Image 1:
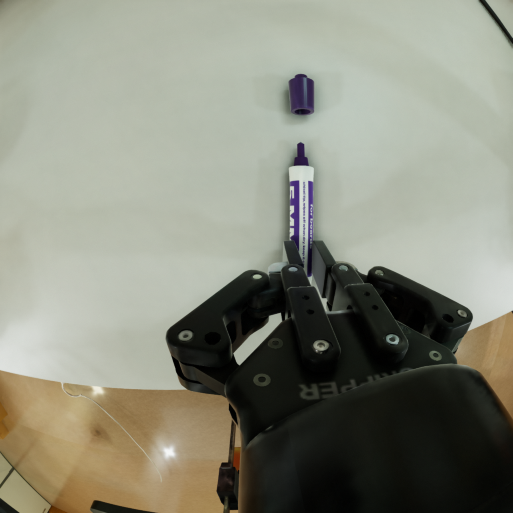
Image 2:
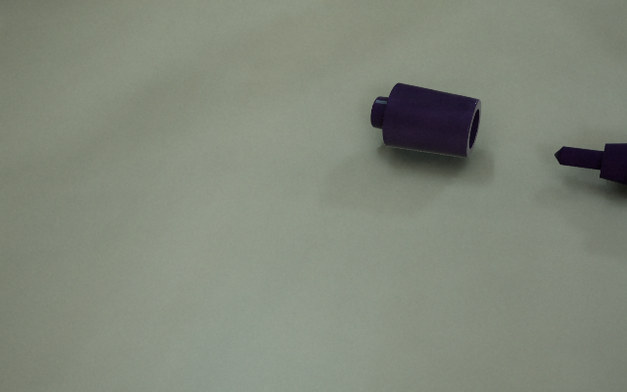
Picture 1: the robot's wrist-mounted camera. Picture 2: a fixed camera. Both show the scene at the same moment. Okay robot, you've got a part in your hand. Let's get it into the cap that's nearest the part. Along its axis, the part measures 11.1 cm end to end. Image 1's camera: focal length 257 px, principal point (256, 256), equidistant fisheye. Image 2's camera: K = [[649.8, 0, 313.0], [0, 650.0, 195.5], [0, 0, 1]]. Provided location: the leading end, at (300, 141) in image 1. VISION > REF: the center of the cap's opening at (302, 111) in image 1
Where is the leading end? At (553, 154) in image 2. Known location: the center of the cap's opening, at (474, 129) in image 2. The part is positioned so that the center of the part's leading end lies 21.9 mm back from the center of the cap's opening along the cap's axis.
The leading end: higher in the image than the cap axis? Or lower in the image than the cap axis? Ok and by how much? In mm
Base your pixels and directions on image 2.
Lower, 3 mm
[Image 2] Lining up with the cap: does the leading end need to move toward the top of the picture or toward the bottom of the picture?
Up
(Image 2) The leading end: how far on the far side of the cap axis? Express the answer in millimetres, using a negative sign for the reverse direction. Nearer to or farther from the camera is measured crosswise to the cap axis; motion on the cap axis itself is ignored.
0
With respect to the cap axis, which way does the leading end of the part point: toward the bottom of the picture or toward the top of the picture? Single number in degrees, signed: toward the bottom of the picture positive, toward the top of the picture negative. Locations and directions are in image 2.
3
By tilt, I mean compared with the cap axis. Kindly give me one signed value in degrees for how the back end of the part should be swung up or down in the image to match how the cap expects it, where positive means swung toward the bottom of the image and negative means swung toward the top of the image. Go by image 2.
+3°
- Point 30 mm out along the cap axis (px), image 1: (303, 152)
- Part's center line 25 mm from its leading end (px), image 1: (301, 176)
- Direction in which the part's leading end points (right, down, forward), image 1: [0.00, -0.99, -0.14]
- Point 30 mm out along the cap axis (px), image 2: (588, 149)
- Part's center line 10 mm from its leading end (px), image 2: (594, 159)
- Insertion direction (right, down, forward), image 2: [-0.91, -0.21, 0.36]
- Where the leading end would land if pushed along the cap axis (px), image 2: (472, 139)
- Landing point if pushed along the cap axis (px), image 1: (299, 112)
